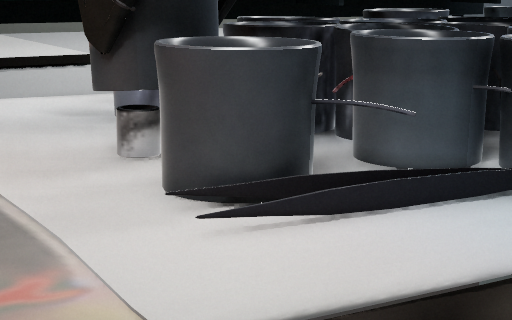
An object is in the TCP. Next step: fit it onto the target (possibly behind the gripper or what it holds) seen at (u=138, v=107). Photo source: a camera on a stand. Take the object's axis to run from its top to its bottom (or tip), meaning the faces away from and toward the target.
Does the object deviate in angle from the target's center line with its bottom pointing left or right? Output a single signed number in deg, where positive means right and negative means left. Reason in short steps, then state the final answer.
Bottom at [156, 87]
30 mm back along its center line: [152, 14]
If it were straight, that would be at [156, 13]
The difference has a component of 3.4 px left
At about 2.47 px/mm, that's 3.4 / 2.47 = 1.4 mm
Its top leans asin(1.4 / 30) = 3° that way, so its bottom points right
=> 3

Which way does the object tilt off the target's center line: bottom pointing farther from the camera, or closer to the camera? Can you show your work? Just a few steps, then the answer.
If it were straight, the object would be seen about 83° from end-on
It's seen about 88° from end-on
Its top leans 88 - 83 = 5° farther from the camera, so its bottom points closer to the camera
=> closer

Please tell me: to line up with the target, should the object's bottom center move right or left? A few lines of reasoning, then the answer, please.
Bottom at [156, 87], target at [138, 107]
Gap along the axis ≈ 7.1 mm
Pushed straight on, it lands at [157, 104]
Its miss has a component of 18.7 px right
Scale that way ≈ 2.46 px/mm
Offset = 18.7 / 2.46 = 7.6 mm
=> left
